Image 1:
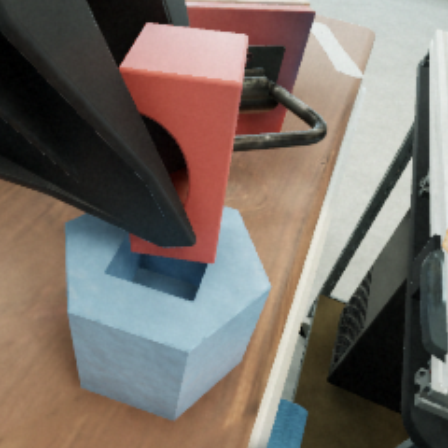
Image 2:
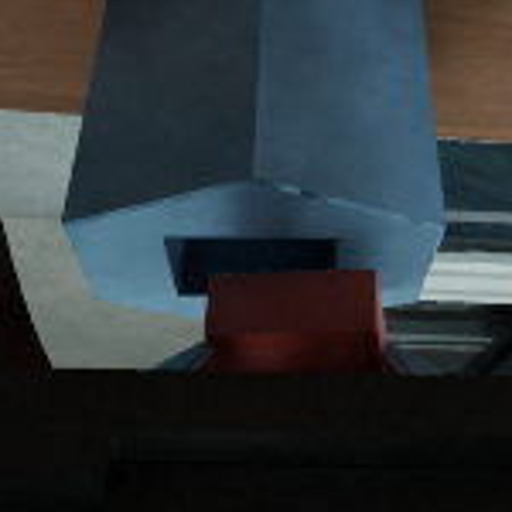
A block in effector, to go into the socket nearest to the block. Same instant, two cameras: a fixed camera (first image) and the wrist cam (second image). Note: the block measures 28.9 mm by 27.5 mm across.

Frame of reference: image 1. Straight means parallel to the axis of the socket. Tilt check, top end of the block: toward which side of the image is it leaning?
Left

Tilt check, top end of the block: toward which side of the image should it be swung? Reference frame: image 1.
Right

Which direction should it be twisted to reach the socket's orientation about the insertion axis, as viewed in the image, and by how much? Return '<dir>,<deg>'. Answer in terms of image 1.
clockwise,8.9

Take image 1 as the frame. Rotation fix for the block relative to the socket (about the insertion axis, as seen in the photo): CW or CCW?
CW

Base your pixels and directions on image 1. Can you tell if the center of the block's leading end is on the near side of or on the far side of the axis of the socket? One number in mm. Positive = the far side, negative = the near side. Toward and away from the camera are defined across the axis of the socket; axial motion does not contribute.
+7.7
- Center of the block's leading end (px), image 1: (179, 227)
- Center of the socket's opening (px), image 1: (165, 252)
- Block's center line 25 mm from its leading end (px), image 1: (182, 169)
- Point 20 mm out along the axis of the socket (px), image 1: (169, 209)
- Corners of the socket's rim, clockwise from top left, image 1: (141, 211), (219, 234), (193, 302), (103, 273)
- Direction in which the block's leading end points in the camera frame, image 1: [-0.06, 0.69, 0.72]
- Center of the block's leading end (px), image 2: (302, 300)
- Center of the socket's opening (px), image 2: (256, 268)
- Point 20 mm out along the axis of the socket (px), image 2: (251, 390)
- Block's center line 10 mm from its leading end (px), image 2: (300, 359)
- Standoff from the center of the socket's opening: 4.9 mm
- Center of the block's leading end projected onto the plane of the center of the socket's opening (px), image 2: (302, 272)
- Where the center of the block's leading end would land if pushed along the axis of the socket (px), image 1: (178, 237)
